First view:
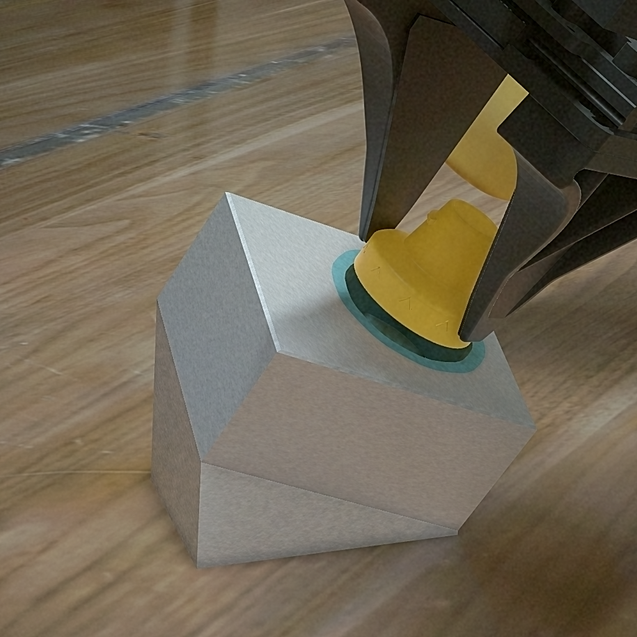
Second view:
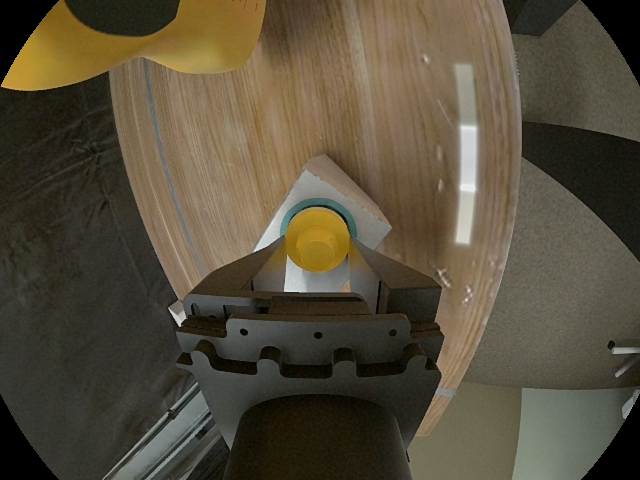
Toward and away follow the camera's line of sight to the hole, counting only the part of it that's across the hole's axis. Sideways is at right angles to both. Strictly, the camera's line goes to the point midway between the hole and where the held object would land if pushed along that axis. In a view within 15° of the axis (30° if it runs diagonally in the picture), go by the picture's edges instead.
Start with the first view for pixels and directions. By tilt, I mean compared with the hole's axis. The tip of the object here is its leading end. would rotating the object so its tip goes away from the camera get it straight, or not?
yes
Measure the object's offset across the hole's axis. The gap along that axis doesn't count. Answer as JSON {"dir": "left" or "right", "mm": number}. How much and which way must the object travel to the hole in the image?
{"dir": "right", "mm": 0.8}
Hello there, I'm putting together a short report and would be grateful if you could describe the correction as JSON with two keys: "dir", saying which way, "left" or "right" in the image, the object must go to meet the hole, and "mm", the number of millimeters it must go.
{"dir": "right", "mm": 0.8}
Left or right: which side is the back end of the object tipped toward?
Right
